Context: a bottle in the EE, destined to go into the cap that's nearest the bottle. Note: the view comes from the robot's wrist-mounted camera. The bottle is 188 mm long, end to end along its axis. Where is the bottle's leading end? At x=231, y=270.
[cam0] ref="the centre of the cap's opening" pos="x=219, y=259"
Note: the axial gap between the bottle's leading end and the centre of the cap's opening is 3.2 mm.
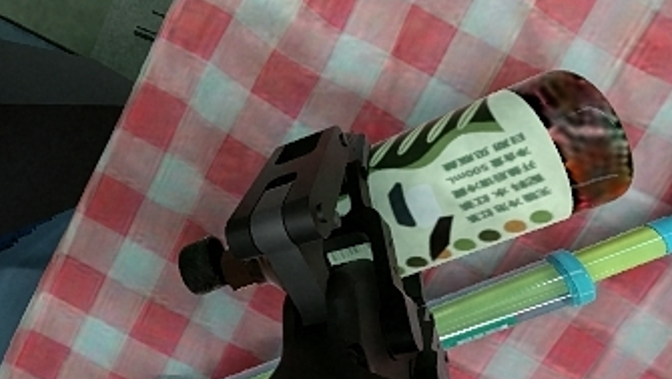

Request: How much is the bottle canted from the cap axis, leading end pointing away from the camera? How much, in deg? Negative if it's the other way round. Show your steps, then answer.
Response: If it were straight, the bottle would be seen about 68° from end-on
It's seen about 64° from end-on
Its rear end leans 68 - 64 = 4° towards the camera, so its leading end points away from the camera
Answer: 4

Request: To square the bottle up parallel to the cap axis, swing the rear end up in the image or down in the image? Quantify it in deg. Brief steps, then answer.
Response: Leading end at x=231, y=270
50 mm back along its center line: x=314, y=237
If it were straight, that would be at x=315, y=234
The difference has a component of 2.3 px down in the image
At about 1.92 px/mm, that's 2.3 / 1.92 = 1.2 mm
Its rear end leans asin(1.2 / 50) = 1° that way, so its leading end points up in the image
Answer: up, 1 degree

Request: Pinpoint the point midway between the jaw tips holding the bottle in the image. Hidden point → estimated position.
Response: x=374, y=202

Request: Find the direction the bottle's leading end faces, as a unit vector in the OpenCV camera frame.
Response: [-0.90, 0.39, 0.18]

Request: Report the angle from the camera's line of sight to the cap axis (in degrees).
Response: 67 degrees

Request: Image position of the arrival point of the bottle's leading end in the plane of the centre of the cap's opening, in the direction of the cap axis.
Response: x=226, y=272
